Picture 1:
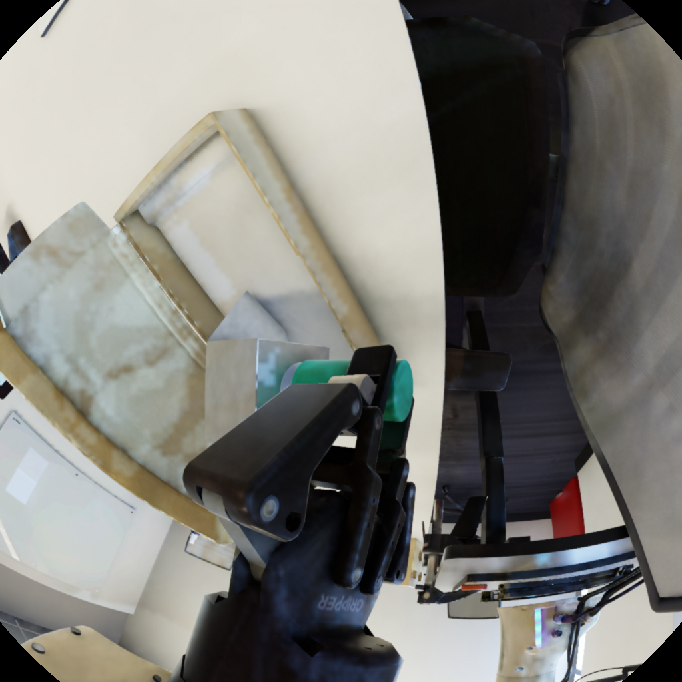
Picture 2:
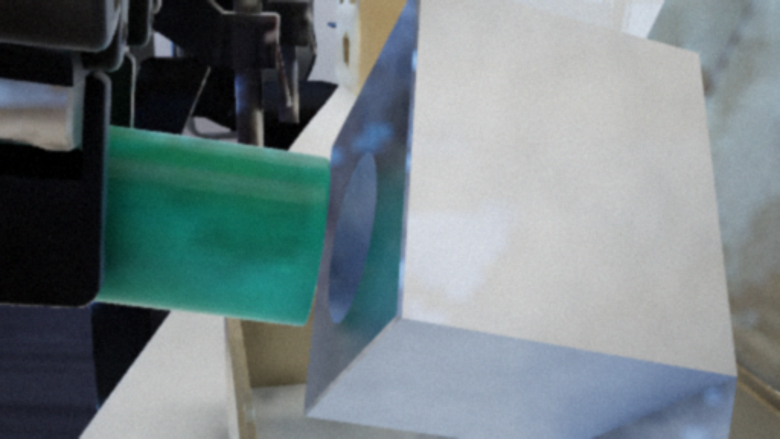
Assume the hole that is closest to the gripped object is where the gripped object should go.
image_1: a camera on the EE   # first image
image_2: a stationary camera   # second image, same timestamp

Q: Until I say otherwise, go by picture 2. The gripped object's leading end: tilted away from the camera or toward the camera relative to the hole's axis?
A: toward
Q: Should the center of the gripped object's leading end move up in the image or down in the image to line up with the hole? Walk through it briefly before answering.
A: Leading end at (316, 241), hole at (351, 237)
Gap along the axis ≈ 6.5 mm
Pushed straight in, it lands at (350, 248)
Its miss has a component of 10.6 px down in the image
Scale that way ≈ 5.28 px/mm
Offset = 10.6 / 5.28 = 2.0 mm
So: up
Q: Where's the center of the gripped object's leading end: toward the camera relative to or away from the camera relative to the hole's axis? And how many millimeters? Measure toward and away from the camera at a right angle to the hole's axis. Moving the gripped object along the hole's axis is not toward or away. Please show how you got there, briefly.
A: Picture 2: leading end at (316, 241), hole at (351, 237)
Picture 1: leading end at (307, 386), hole at (299, 389)
Let g be the gap along the axis, d the offset away from picture 2's camera, and s the offset downward in picture 2
s ≈ 2.0 mm
In picture 2 it looks 6.2 mm out along the axis: 0.98 g + 0.21 d = 6.2
In picture 1 it looks 4.5 mm out along the axis: 0.72 g + 0.65 d + 0.24 s = 4.5
Solving: g = 6.6 mm, d = -1.1 mm
So: toward, 1.1 mm
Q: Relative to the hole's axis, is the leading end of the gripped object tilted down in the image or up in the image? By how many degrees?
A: up, 3°
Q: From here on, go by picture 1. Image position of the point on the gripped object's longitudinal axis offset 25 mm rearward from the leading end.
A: (344, 388)
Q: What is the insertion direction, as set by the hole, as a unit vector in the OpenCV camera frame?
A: [-0.81, 0.03, 0.59]
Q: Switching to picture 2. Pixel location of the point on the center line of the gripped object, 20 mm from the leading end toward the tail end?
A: (208, 226)
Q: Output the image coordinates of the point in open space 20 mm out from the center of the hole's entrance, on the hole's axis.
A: (247, 217)
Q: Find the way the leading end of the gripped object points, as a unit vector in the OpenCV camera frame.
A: [0.98, 0.14, 0.16]
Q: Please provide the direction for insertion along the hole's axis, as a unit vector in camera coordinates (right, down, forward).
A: [0.95, 0.19, 0.25]
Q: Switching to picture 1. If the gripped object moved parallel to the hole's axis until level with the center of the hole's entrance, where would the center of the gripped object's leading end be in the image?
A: (299, 385)
